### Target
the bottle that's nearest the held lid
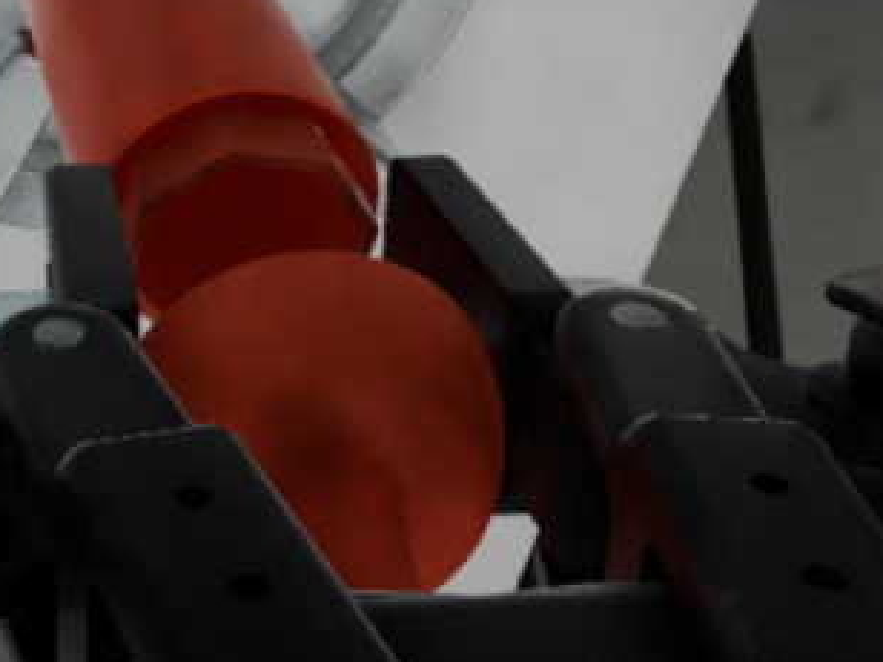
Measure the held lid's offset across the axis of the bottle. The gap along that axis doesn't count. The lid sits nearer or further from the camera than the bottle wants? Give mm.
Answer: Nearer, 6.3 mm.
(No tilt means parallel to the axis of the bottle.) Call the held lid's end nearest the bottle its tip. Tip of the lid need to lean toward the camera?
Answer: Yes
